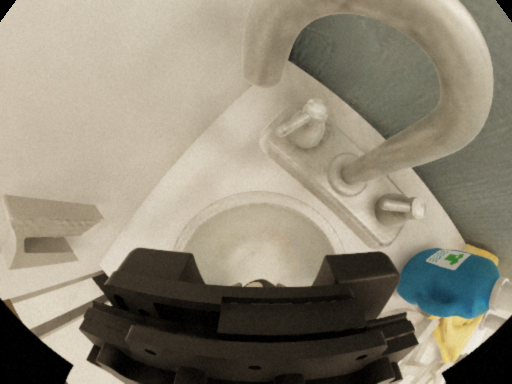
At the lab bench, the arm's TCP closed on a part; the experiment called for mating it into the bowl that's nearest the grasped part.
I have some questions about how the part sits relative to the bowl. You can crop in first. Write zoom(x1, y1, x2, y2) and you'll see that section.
zoom(110, 114, 380, 384)
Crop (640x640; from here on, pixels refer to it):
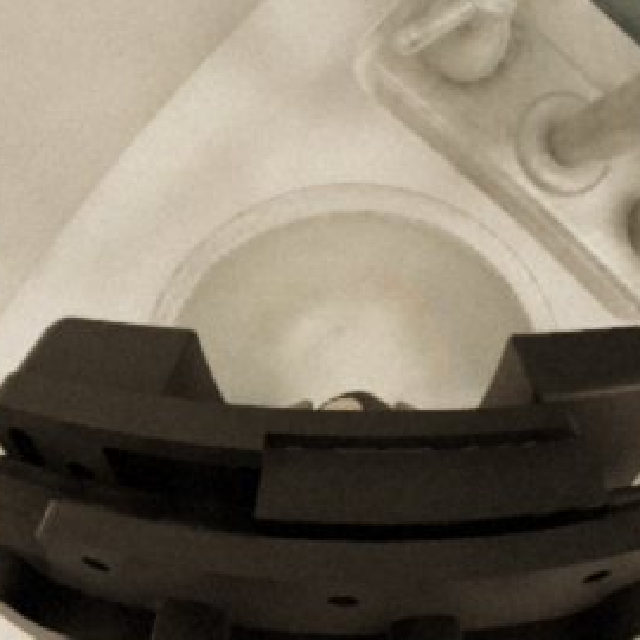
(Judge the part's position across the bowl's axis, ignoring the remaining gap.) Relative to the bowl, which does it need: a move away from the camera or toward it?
toward
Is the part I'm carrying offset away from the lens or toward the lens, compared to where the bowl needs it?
It's offset away from the lens.
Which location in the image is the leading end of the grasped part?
x=357, y=429
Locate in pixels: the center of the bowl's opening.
x=352, y=408
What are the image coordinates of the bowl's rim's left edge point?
x=162, y=403
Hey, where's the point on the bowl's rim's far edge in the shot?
x=357, y=563
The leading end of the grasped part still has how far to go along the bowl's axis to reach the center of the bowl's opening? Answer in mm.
Can't tell exactly from this far: probably 0 to 10 mm. A closer look would settle it.
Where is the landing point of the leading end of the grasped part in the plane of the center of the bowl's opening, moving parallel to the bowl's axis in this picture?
x=357, y=425
